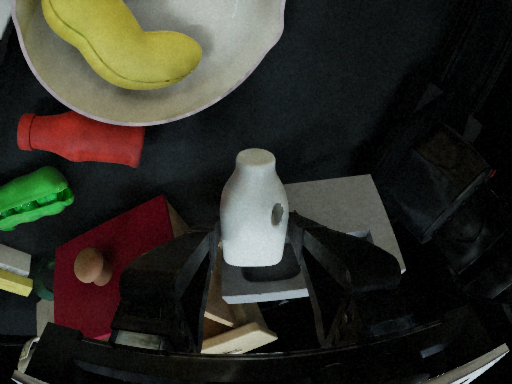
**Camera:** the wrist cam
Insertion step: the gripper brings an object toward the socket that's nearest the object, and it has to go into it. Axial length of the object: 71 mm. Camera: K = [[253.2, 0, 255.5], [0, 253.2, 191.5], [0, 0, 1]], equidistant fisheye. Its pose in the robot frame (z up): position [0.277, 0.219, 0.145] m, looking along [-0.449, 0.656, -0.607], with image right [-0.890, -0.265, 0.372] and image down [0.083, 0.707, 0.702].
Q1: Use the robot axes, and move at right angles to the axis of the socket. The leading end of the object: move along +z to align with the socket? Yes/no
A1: Yes
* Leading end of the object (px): (252, 249)
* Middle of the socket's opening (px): (270, 258)

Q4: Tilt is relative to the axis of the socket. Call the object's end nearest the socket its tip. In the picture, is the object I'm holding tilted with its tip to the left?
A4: Yes

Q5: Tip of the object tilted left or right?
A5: Left
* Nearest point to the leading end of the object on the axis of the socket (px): (268, 251)
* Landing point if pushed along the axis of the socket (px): (254, 257)

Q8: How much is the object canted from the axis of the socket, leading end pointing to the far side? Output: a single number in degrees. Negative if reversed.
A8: -14

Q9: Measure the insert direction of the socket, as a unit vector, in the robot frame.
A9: [-0.41, 0.91, 0.00]

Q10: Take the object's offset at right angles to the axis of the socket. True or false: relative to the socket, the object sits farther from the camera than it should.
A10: True

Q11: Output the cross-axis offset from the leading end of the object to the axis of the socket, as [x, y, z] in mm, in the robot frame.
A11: [-8.8, -3.9, 5.9]

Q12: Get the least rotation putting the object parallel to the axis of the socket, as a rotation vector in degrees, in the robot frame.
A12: [-10, -5, 14]
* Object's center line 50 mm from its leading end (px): (254, 190)
